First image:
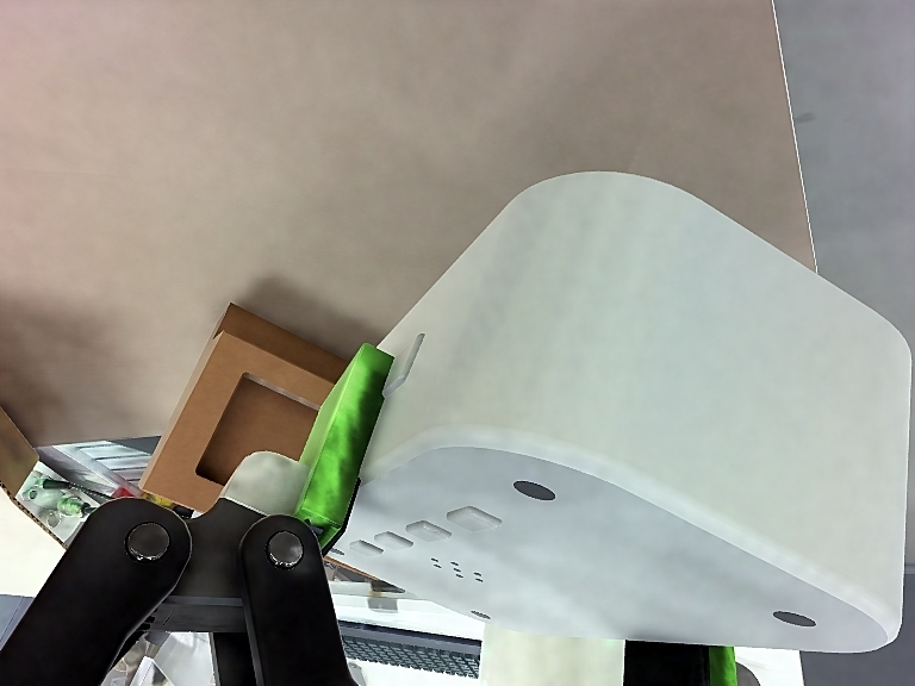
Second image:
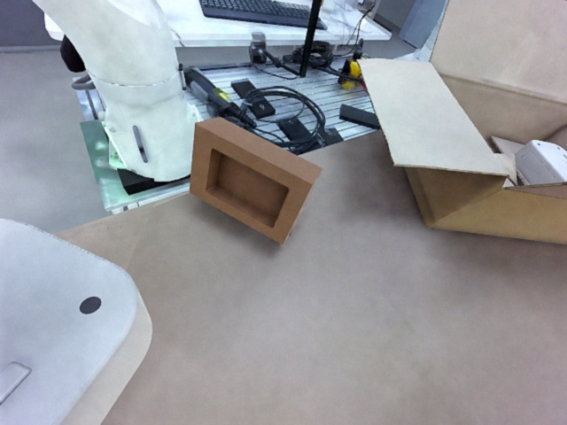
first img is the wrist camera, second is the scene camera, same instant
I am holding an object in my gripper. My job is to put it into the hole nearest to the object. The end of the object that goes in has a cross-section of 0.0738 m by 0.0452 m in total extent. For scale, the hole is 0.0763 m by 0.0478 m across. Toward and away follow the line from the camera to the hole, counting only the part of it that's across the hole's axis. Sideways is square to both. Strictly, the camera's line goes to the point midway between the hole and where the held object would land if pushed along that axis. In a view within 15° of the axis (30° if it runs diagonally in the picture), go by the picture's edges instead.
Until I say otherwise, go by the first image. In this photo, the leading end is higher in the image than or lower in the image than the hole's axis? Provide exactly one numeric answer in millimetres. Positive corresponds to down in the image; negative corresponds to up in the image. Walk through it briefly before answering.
Leading end at (419, 510), hole at (299, 456)
Gap along the axis ≈ 119.7 mm
Pushed straight in, it lands at (312, 487)
Its miss has a component of 31.6 px down in the image
Scale that way ≈ 2.28 px/mm
Offset = 31.6 / 2.28 = 13.9 mm
So: 13.9
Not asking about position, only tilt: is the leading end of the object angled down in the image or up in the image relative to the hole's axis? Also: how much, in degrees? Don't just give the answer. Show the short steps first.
Leading end at (419, 510)
50 mm back along its center line: (492, 484)
If it were straight, that would be at (504, 528)
The difference has a component of 44.1 px up in the image
At about 4.35 px/mm, that's 44.1 / 4.35 = 10.1 mm
Its back end leans asin(10.1 / 50) = 12° that way, so its leading end points down in the image
So: Down, 12°
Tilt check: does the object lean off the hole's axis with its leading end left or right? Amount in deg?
Right, 3°
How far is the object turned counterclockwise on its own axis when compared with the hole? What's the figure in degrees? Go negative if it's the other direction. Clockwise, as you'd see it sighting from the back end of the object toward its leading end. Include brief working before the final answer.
Across its leading end, its midline runs from (391, 585) to (444, 442)
Matched to the hole, that would run from (395, 586) to (441, 441)
So it's rolled about 3° clockwise
So: -3
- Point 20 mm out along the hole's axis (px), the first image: (311, 456)
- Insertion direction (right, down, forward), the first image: [-0.45, 0.12, 0.89]
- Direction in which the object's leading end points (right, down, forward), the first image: [-0.39, 0.32, 0.86]
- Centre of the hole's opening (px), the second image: (243, 190)
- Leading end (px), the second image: (91, 268)
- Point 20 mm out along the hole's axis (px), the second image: (231, 199)
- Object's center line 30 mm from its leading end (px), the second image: (15, 339)
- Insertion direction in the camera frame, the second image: [0.36, -0.48, 0.80]
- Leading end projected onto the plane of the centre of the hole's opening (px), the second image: (235, 175)
